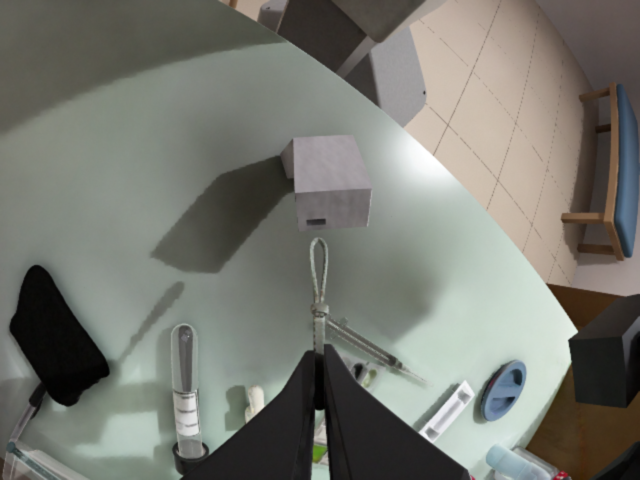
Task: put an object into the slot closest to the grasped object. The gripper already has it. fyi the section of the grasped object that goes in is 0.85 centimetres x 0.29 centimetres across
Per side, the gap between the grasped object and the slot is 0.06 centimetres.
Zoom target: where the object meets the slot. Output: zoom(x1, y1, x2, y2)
zoom(250, 210, 360, 320)
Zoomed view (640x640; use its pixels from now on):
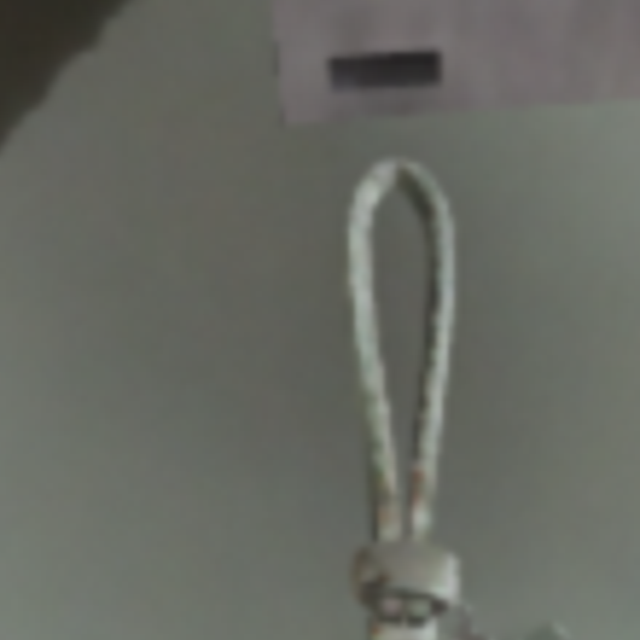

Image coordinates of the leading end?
[398, 172]

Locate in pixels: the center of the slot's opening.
[384, 70]

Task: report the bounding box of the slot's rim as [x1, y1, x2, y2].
[327, 49, 440, 91]

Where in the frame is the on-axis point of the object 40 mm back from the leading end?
[401, 576]

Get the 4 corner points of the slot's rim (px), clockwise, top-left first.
[327, 57], [440, 49], [440, 84], [330, 91]

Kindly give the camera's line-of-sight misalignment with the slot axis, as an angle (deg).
43 degrees

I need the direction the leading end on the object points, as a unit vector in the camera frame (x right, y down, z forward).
[-0.01, -0.72, 0.69]

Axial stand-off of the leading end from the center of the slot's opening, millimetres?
7 mm

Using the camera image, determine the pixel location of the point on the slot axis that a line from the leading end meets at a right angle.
[391, 130]

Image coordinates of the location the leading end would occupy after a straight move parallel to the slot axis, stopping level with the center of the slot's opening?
[391, 113]

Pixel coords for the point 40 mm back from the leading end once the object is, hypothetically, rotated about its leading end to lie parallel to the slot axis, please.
[442, 575]

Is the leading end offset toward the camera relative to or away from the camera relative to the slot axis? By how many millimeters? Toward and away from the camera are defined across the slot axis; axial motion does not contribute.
Away, 5 mm

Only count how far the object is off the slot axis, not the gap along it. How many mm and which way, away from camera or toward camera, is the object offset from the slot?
5 mm away from the camera.

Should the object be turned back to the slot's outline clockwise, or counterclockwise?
counterclockwise

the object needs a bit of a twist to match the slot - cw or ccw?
ccw

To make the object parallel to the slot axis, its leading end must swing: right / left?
Left

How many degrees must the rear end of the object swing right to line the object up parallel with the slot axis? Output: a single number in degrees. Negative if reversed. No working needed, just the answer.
+4
